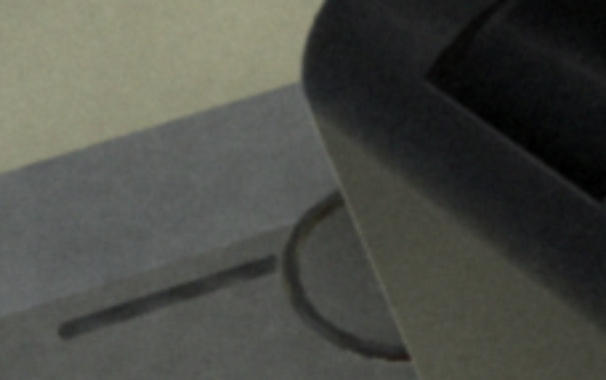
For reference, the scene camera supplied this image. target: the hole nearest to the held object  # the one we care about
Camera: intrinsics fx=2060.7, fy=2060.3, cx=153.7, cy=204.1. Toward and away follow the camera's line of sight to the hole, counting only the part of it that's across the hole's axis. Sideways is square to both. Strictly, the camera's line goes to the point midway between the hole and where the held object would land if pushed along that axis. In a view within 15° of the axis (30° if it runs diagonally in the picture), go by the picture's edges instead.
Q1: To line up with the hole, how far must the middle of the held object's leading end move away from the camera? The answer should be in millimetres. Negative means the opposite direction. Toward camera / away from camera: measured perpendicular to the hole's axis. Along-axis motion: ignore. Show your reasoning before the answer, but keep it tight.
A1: Leading end at (315, 205), hole at (170, 297)
Gap along the axis ≈ 2.7 mm
Pushed straight in, it lands at (306, 192)
Its miss has a component of 15.0 px towards the camera
Scale that way ≈ 6.86 px/mm
Offset = 15.0 / 6.86 = 2.2 mm
=> +2.2
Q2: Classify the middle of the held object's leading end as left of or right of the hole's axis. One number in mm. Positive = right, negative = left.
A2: +19.0
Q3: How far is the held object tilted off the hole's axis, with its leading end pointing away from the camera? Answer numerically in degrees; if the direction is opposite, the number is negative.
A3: -18
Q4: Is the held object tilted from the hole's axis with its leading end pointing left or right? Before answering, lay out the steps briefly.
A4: Leading end at (315, 205)
10 mm back along its center line: (381, 252)
If it were straight, that would be at (350, 255)
The difference has a component of 28.3 px right
At about 9.37 px/mm, that's 28.3 / 9.37 = 3.0 mm
Its tail end leans asin(3.0 / 10) = 17° that way, so its leading end points left
=> left
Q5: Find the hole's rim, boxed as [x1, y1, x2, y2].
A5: [55, 252, 281, 342]
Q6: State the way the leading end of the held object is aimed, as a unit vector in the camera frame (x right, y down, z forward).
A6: [-0.67, -0.51, 0.54]
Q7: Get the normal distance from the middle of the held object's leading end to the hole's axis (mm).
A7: 19.2 mm
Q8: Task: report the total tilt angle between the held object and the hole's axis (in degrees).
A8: 25 degrees
